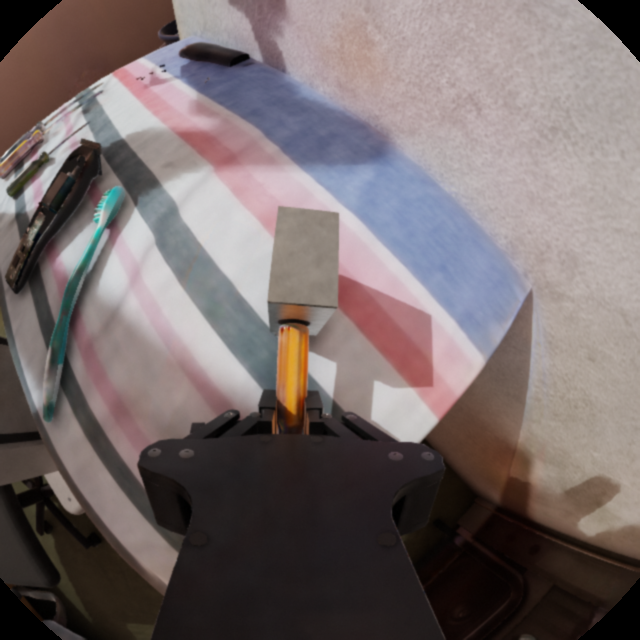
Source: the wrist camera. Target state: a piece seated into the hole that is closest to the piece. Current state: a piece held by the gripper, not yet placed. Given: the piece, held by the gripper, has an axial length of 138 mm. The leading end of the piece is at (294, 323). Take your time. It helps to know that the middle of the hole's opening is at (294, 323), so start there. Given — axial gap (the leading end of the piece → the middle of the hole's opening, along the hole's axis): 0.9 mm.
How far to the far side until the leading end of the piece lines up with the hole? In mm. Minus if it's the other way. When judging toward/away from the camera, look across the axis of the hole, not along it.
2.8
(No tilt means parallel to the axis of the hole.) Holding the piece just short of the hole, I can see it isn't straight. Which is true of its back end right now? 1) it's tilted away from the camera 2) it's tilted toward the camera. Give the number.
1
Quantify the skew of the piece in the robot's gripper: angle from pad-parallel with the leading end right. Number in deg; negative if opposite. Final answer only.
1.0
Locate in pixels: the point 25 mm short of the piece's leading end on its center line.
(292, 376)
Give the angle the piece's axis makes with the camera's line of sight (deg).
81.2
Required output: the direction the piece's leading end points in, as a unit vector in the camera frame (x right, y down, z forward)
[0.03, -0.99, 0.17]
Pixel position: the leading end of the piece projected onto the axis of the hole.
(293, 324)
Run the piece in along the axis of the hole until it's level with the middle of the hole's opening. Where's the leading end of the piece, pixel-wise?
(294, 321)
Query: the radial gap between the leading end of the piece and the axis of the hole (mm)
2.8
